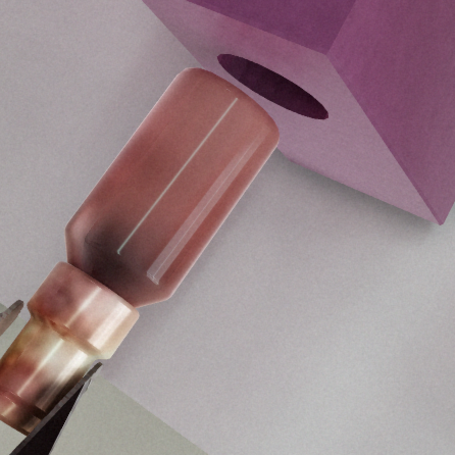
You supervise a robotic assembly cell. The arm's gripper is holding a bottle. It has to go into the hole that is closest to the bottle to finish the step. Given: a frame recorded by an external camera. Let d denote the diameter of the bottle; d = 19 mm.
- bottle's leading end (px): (235,99)
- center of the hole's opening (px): (273,87)
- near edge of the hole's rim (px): (280,75)
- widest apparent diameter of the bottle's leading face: 120 px
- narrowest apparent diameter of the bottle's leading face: 28 px
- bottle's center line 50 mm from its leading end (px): (40,368)
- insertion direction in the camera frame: [0.44, -0.88, 0.20]
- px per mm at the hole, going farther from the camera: 1.4
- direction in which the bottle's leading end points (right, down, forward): [0.52, -0.81, 0.26]
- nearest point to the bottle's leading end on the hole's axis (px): (258,114)
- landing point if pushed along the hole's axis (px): (250,72)
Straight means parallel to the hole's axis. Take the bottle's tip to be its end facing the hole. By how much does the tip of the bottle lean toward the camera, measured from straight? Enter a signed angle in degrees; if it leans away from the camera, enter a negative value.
-2°
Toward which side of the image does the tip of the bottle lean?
Right
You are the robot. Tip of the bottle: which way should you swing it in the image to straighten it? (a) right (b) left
b
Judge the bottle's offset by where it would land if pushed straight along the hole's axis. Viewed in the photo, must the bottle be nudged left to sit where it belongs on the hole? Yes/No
No
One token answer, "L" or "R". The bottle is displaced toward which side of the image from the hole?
L
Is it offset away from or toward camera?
Toward
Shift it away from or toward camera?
Away
